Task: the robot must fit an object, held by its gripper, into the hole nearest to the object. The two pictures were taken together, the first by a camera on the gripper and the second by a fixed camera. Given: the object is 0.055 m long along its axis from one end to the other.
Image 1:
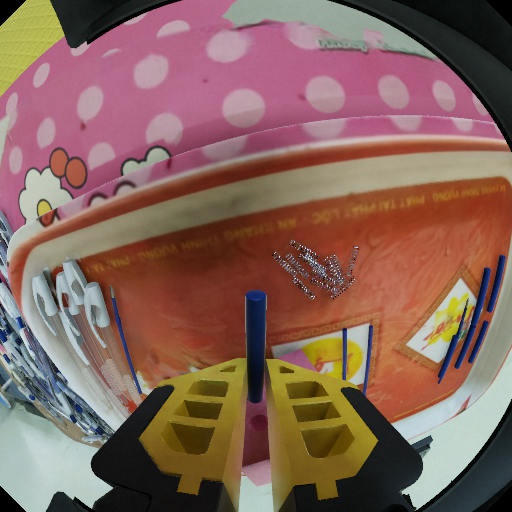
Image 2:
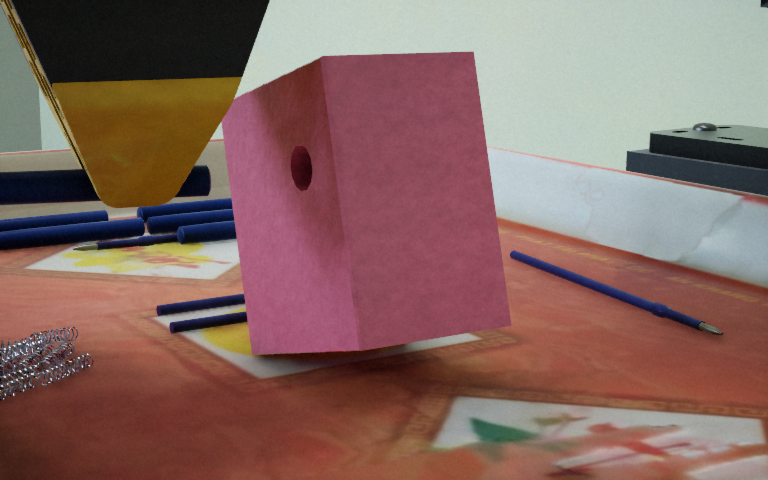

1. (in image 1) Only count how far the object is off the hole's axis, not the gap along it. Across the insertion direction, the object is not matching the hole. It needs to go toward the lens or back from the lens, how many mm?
Toward the lens, 1 mm.
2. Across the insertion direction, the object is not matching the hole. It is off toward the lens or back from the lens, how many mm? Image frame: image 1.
Back from the lens, 1 mm.
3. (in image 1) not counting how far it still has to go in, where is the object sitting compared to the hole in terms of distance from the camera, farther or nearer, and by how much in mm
farther, 1 mm
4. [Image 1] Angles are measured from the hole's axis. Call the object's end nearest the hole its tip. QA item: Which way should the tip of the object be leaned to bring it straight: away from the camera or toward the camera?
The tip should be leaned 4° toward the camera.
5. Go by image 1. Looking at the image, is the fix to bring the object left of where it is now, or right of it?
The fix is to bring it left.
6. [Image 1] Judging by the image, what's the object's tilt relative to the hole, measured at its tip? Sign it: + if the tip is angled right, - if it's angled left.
-11°
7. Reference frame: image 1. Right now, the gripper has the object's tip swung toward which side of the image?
Left
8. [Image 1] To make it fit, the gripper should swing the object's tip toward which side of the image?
Right
